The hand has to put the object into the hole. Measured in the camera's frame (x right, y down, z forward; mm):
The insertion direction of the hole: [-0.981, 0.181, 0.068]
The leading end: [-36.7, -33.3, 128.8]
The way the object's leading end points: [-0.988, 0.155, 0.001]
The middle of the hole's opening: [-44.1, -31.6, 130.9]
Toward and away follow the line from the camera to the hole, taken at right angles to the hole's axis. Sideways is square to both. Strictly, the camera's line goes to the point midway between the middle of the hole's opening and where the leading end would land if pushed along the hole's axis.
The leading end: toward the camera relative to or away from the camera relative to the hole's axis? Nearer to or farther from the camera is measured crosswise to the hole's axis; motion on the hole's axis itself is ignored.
Toward
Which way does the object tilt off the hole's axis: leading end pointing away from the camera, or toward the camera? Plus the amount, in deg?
3° toward
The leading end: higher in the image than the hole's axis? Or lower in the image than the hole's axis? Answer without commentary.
Higher
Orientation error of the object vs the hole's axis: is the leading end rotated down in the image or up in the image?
Up
